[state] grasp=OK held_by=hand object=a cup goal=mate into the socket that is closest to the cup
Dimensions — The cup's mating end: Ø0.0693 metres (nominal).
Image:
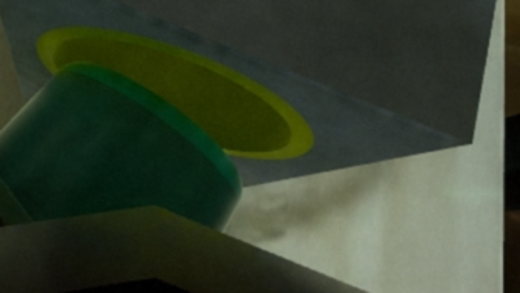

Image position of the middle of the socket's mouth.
(163, 101)
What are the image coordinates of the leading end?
(148, 128)
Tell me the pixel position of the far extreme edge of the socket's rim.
(152, 128)
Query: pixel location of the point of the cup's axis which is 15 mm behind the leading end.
(119, 168)
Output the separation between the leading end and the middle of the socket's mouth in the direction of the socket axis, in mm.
7.6
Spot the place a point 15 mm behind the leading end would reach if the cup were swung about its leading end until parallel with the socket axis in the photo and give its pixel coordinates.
(130, 175)
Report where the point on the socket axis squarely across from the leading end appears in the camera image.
(154, 124)
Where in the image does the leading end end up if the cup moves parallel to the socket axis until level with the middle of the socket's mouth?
(157, 106)
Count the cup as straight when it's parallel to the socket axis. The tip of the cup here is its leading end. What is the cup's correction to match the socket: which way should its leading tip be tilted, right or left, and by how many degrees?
Left, 14.0 degrees
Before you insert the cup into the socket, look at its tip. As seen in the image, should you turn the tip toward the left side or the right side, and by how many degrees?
The left side, 14.0 degrees
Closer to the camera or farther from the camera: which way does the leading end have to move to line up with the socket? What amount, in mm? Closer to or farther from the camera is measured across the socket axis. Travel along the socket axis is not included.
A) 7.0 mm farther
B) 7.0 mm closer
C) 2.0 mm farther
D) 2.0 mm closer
B
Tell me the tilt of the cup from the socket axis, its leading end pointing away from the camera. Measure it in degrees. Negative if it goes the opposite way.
2.0
